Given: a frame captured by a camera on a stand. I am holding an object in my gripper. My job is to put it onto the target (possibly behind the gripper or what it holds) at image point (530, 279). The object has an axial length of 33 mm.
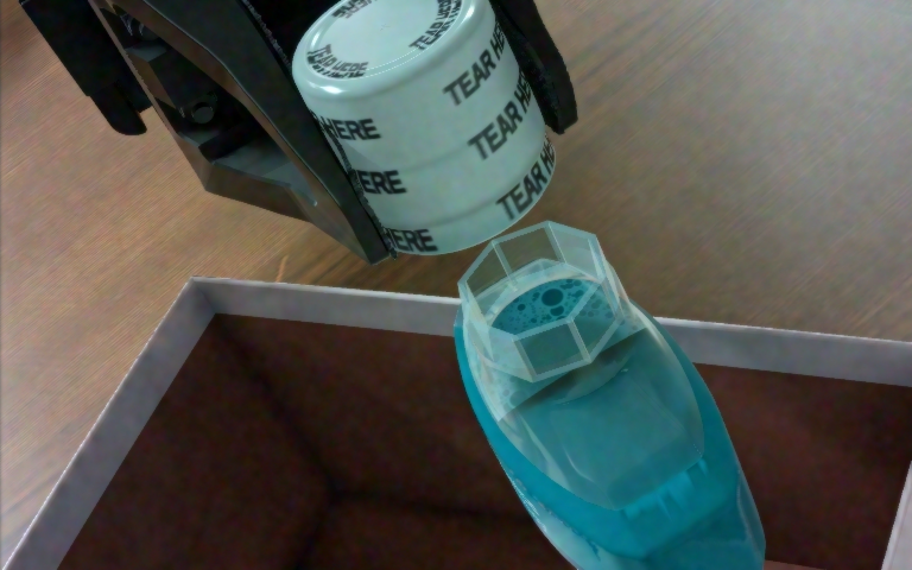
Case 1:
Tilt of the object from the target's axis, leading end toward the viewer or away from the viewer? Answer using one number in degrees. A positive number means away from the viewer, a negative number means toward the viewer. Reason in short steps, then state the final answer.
If it were straight, the object would be seen about 50° from end-on
It's seen about 56° from end-on
Its tail end leans 56 - 50 = 6° away from the viewer, so its leading end points toward the viewer
Answer: -6

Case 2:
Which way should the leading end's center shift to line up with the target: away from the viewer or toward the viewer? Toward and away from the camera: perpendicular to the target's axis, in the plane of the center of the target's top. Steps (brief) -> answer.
Leading end at [463, 190], target at [530, 279]
Gap along the axis ≈ 21.1 mm
Pushed straight on, it lands at [506, 277]
Its miss has a component of 11.8 px away from the viewer
Scale that way ≈ 4.12 px/mm
Offset = 11.8 / 4.12 = 2.9 mm
Answer: Toward

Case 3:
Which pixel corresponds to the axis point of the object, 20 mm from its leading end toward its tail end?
[416, 92]

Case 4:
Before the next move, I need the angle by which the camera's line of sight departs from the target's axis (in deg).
46

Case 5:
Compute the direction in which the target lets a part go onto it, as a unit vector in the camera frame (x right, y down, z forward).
[0.34, 0.65, 0.68]

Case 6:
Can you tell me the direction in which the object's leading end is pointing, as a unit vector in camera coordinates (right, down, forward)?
[0.36, 0.71, 0.60]

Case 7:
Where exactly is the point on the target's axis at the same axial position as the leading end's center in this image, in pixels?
[488, 191]
